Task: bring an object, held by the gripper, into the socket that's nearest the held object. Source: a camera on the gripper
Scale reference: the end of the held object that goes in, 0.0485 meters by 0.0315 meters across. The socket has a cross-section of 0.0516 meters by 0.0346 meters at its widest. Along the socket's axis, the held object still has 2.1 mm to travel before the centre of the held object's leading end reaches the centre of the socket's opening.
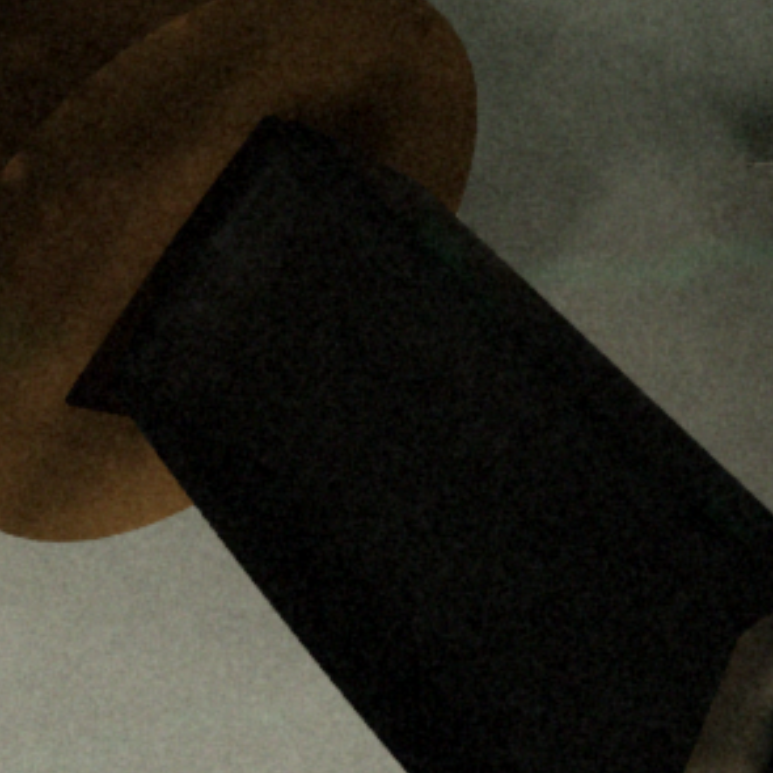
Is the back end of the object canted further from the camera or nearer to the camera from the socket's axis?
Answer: Nearer
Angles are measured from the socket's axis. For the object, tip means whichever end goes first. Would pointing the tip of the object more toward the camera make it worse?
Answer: No
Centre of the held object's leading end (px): (256, 270)
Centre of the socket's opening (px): (226, 285)
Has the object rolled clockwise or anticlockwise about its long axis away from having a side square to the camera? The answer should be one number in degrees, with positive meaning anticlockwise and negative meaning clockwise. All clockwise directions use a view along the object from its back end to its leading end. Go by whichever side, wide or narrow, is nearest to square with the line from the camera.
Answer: 19.9
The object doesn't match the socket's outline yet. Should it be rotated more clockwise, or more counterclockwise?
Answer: It should be rotated more clockwise.
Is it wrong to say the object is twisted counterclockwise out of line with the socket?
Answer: No
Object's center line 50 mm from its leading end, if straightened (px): (476, 483)
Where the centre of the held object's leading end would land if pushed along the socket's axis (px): (248, 262)
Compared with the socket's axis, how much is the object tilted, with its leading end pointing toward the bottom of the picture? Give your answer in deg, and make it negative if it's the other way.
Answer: -3.0
